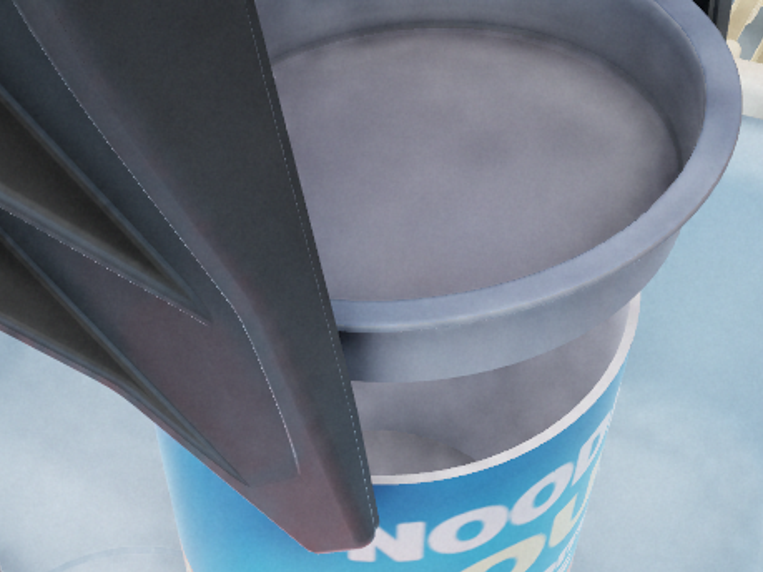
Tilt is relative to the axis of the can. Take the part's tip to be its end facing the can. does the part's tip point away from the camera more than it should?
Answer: no
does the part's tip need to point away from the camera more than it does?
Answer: yes
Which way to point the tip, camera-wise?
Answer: Away from the camera.
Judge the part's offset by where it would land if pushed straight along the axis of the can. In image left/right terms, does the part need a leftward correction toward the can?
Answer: Yes
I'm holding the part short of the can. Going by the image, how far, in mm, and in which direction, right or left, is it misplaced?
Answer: 3.0 mm, right
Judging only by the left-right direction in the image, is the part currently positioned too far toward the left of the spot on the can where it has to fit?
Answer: No
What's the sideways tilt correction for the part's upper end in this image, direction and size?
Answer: Right, 5°
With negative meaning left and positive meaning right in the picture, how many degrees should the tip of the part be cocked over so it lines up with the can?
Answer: -5°
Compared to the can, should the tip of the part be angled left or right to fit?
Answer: Left.
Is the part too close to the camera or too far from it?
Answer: Too close
